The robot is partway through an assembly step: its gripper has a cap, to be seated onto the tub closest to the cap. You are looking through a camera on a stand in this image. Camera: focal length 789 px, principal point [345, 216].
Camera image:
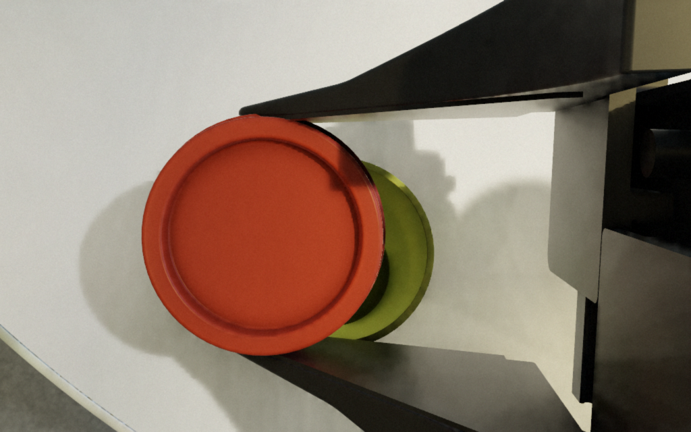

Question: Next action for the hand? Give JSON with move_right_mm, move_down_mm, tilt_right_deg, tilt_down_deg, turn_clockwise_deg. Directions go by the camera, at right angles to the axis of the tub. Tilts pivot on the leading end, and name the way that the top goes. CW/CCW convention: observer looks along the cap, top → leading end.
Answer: {"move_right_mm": 18.2, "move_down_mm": 0.7, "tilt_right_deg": 1, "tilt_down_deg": -15, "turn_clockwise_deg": 0}
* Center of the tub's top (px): [337, 250]
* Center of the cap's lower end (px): [265, 233]
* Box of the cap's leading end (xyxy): [145, 113, 385, 350]
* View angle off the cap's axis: 7°
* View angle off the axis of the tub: 8°
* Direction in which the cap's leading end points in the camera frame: [-0.01, -0.07, 1.00]

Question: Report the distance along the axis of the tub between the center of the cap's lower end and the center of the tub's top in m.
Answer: Hard to tell from nearly end-on: roughly 0.011 to 0.034 m. A side view would settle it.
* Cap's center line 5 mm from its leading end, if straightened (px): [264, 230]
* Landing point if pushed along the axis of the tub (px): [271, 247]
